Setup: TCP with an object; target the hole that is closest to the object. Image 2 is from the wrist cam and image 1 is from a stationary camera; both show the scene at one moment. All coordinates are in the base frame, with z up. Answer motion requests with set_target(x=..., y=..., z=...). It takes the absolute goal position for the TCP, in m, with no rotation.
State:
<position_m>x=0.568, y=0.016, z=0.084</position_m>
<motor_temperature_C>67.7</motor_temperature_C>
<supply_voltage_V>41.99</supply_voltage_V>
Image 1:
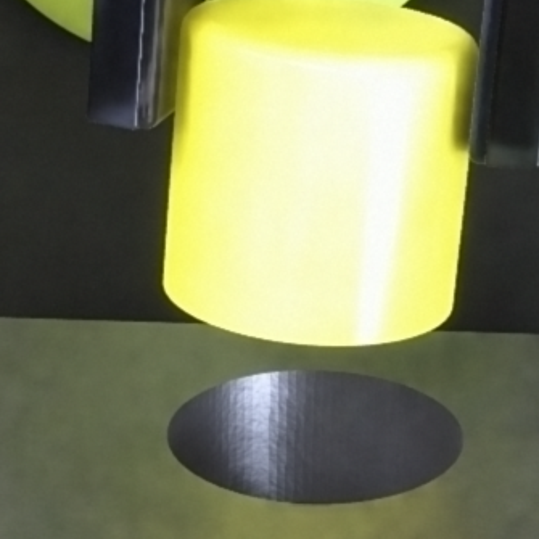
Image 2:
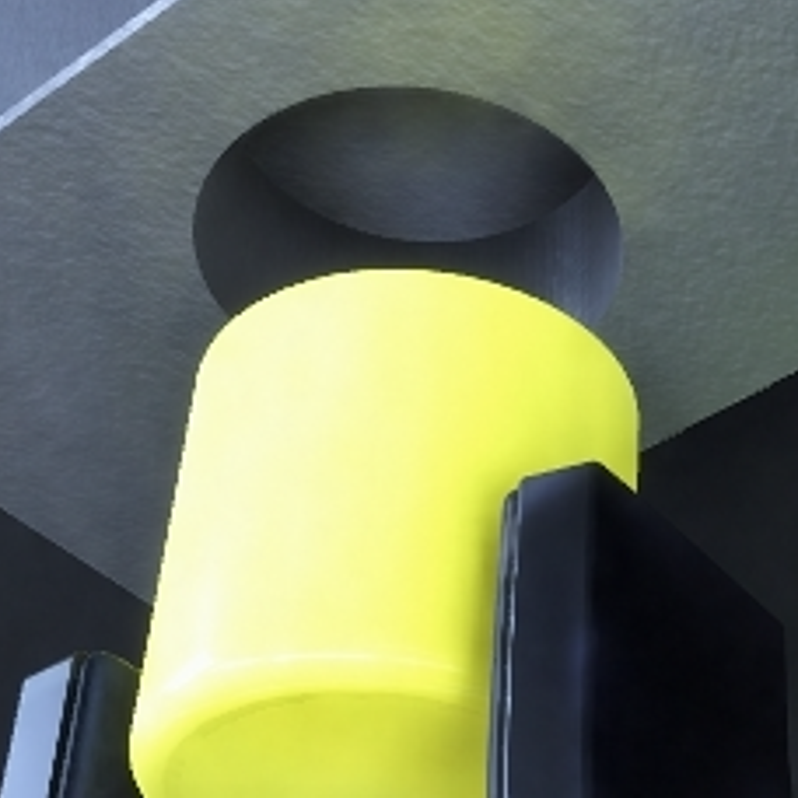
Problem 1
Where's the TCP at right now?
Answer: x=0.568, y=0.016, z=0.084
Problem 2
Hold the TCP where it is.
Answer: set_target(x=0.568, y=0.016, z=0.084)
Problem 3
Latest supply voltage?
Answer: 41.99 V
